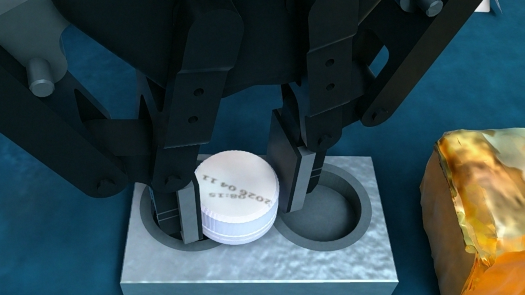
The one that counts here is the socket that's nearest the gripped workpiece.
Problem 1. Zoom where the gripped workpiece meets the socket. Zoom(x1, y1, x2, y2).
zoom(110, 35, 370, 295)
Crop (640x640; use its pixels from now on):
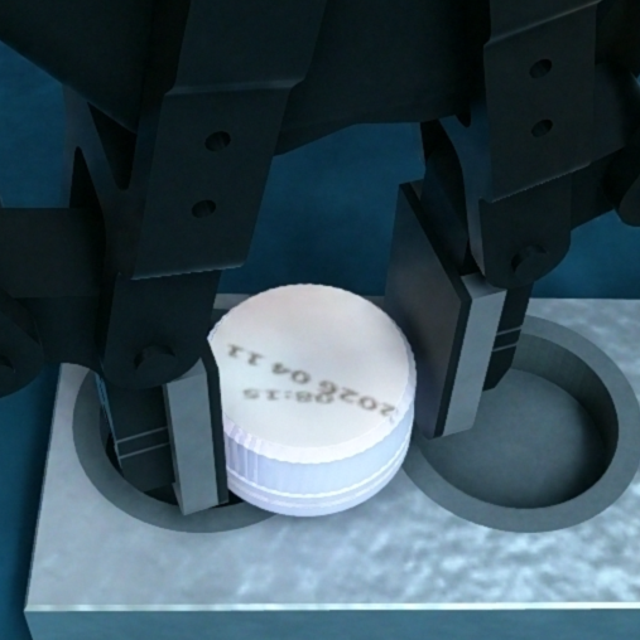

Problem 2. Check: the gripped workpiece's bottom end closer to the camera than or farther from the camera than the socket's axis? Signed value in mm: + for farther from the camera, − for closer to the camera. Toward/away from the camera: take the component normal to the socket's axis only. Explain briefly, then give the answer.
Lower end at (305, 423), socket at (208, 413)
Gap along the axis ≈ 1.4 mm
Pushed straight in, it lands at (305, 428)
Its miss has a component of 16.8 px closer to the camera
Scale that way ≈ 5.34 px/mm
Offset = 16.8 / 5.34 = 3.1 mm
So: -3.1
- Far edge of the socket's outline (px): (210, 327)
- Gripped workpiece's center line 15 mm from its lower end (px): (307, 367)
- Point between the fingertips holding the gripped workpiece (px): (309, 399)
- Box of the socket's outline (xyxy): [99, 327, 315, 508]
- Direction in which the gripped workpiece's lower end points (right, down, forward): [-0.06, 0.64, 0.77]
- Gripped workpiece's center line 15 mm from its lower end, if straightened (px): (308, 367)
